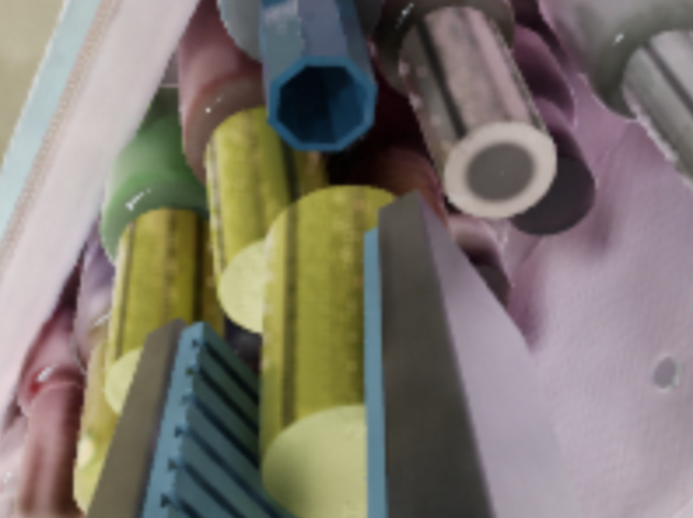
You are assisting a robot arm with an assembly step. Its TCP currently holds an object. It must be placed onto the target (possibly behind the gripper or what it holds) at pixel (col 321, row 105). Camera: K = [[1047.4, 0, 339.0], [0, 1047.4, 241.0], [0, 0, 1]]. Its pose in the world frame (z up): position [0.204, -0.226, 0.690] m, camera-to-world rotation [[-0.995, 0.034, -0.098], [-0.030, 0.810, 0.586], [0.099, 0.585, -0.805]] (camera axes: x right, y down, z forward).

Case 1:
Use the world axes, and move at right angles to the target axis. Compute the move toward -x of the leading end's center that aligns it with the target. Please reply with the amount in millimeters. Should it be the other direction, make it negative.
-1.3

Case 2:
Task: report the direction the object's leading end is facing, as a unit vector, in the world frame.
[-0.07, -0.06, -1.00]

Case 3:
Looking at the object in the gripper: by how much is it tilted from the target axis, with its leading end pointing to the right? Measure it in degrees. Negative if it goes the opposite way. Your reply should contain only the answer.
4.3

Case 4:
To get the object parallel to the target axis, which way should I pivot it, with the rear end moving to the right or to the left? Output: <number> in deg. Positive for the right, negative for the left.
4.3

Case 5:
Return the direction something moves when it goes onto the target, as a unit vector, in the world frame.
[0.00, 0.00, -1.00]

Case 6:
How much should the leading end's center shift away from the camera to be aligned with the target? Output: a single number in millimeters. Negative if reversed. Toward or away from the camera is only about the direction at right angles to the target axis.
-6.8

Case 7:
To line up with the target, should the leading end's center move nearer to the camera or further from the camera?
nearer

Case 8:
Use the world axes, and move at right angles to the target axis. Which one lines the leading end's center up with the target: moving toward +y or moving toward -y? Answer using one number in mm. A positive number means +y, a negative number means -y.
-6.7

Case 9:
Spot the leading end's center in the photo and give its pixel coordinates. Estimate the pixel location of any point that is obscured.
(348, 250)

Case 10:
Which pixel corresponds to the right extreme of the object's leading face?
(431, 239)

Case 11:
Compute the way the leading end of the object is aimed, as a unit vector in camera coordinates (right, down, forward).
[-0.03, -0.63, 0.77]

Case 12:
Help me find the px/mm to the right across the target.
7.0

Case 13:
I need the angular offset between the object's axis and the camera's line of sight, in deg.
40.0°

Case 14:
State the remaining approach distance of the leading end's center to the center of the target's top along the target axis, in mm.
25.9 mm

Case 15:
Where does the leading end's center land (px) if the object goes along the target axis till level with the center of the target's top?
(329, 145)
